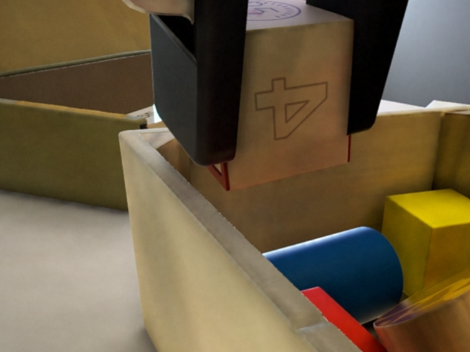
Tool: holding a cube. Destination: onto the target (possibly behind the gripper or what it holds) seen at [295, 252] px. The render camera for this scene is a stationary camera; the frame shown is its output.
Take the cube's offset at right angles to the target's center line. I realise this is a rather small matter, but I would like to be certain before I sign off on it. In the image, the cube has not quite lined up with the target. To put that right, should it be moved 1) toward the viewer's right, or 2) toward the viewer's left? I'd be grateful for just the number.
1

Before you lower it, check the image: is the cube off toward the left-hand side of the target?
Yes

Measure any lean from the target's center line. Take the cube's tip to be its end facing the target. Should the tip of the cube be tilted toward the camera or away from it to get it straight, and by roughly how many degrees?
Toward the camera, 9°

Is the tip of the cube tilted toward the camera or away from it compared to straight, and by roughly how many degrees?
Away from the camera, 9°

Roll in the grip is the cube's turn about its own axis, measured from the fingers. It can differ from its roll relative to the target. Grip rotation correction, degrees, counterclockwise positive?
+7°

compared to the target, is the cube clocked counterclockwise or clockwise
clockwise

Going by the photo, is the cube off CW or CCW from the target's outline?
It's off 7° CW.

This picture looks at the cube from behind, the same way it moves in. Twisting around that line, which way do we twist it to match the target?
Counterclockwise.

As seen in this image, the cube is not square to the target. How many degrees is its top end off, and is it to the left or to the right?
2 degrees, to the left

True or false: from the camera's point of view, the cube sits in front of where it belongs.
True
